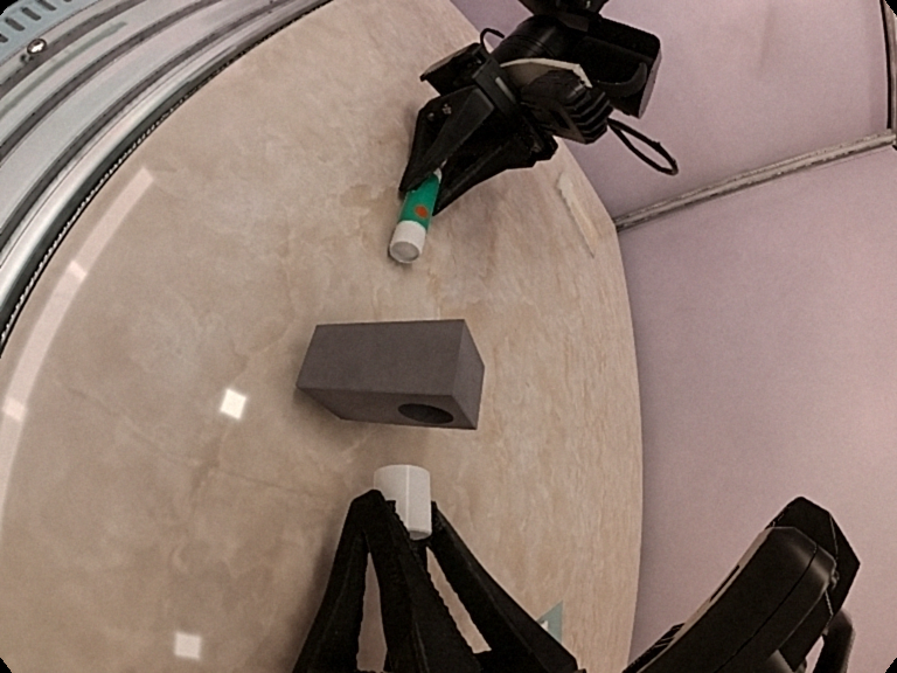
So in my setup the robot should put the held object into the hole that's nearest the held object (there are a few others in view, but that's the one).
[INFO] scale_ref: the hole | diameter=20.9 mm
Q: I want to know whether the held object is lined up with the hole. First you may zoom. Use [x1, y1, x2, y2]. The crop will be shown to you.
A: [340, 390, 500, 550]
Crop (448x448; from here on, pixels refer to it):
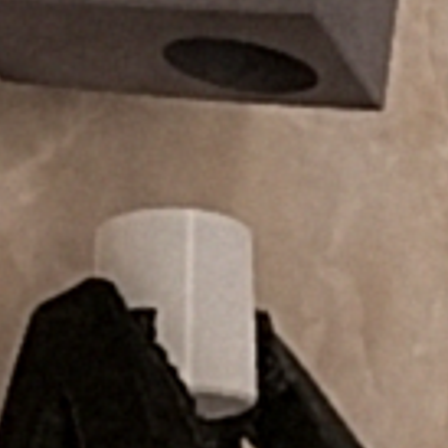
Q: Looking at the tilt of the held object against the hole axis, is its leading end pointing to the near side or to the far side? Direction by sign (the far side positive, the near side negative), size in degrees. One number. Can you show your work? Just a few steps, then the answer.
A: If it were straight, the held object would be seen about 82° from end-on
It's seen about 69° from end-on
Its tail end leans 82 - 69 = 13° to the near side, so its leading end points to the far side
So: +13
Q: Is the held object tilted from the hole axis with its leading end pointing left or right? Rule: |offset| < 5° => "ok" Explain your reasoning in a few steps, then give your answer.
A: Leading end at (174, 237)
10 mm back along its center line: (174, 312)
If it were straight, that would be at (159, 314)
The difference has a component of 14.8 px right
At about 8.2 px/mm, that's 14.8 / 8.2 = 1.8 mm
Its tail end leans asin(1.8 / 10) = 10° that way, so its leading end points left
So: left
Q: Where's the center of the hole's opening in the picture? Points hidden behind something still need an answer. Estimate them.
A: (239, 67)
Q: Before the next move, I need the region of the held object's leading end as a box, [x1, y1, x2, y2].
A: [96, 208, 251, 262]
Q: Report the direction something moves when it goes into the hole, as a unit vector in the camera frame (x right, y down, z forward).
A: [0.15, -0.85, 0.50]
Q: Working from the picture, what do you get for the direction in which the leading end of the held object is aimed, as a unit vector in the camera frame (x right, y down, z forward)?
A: [-0.06, -0.75, 0.66]
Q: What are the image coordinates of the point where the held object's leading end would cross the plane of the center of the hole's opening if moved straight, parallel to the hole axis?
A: (207, 65)
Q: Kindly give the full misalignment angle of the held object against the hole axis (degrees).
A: 16°
